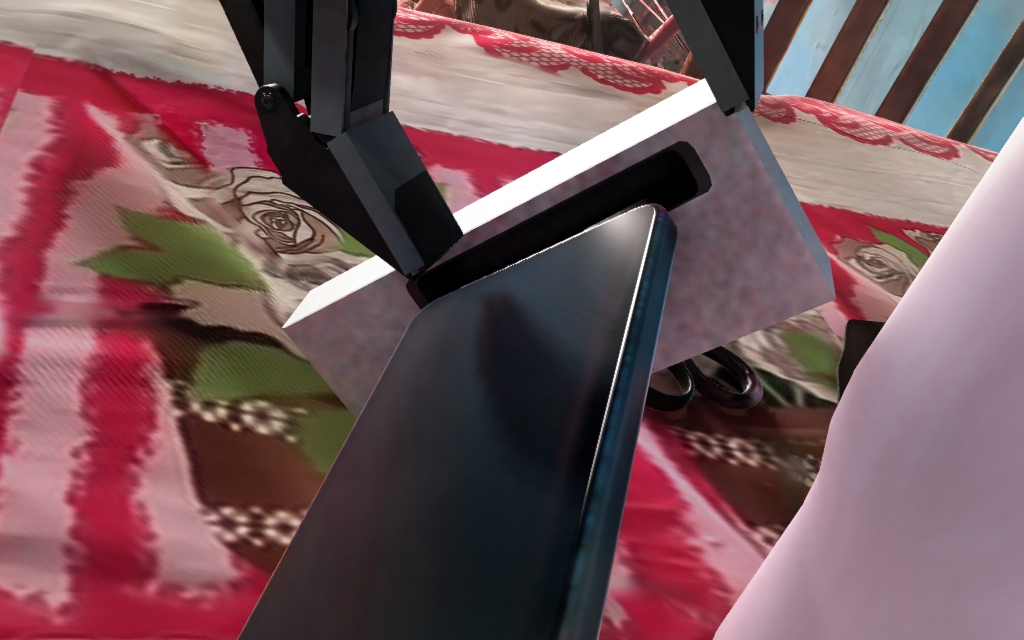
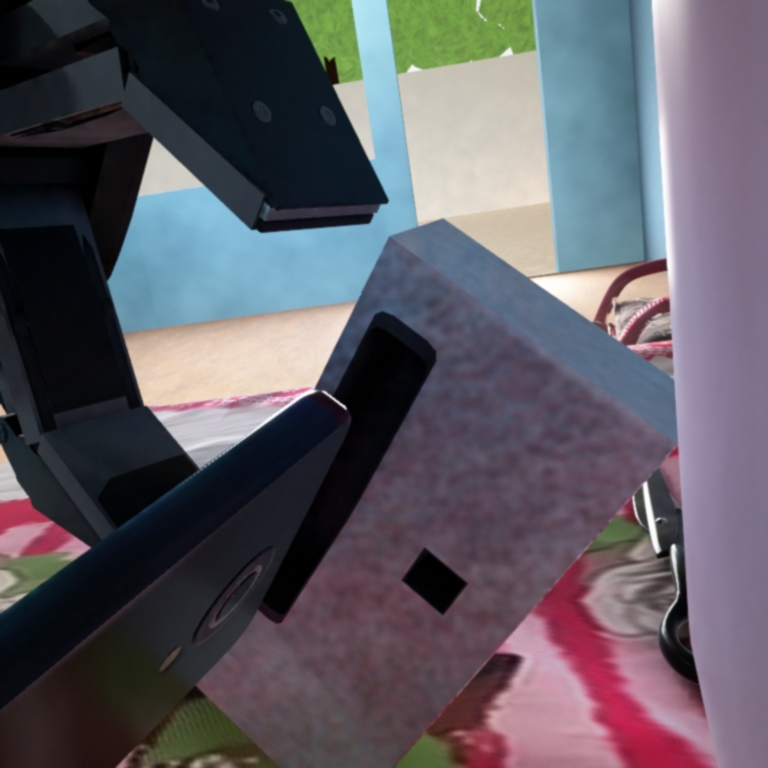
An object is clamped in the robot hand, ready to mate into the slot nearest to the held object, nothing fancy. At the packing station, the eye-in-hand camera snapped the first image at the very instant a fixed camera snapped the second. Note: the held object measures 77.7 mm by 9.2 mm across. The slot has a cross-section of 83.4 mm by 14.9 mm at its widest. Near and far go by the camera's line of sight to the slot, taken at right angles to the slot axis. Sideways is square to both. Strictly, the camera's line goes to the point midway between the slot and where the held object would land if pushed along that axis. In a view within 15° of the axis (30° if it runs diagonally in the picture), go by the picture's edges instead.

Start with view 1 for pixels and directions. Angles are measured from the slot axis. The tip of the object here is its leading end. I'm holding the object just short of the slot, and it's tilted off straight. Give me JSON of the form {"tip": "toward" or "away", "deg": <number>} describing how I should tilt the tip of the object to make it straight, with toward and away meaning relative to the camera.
{"tip": "away", "deg": 5}
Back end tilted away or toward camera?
away
